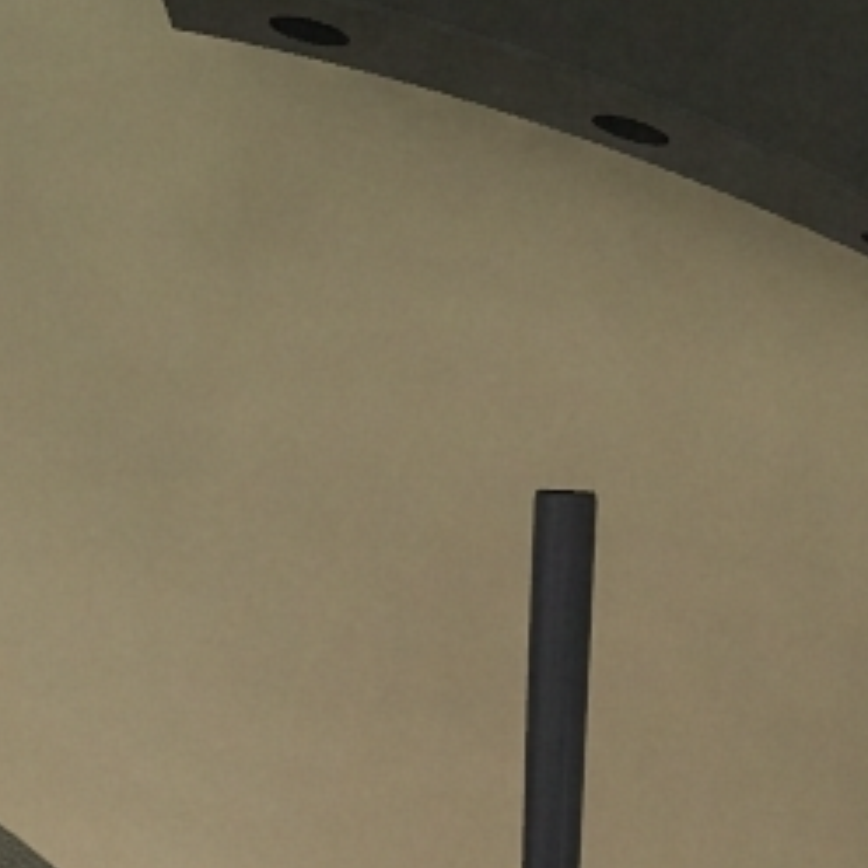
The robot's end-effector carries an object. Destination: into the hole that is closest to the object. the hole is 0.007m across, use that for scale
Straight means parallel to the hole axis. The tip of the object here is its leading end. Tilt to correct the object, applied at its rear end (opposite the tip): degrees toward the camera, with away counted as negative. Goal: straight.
-4°

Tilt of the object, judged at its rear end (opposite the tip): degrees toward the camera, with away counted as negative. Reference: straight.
4°

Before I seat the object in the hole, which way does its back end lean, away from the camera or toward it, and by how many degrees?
Toward the camera, by 4 degrees.

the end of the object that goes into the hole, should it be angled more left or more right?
right

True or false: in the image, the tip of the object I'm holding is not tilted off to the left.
False

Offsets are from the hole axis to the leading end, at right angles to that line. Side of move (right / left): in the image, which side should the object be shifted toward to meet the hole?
Left

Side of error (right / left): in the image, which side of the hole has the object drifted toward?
Right

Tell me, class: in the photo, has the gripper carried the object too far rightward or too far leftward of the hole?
It has carried it too far rightward.
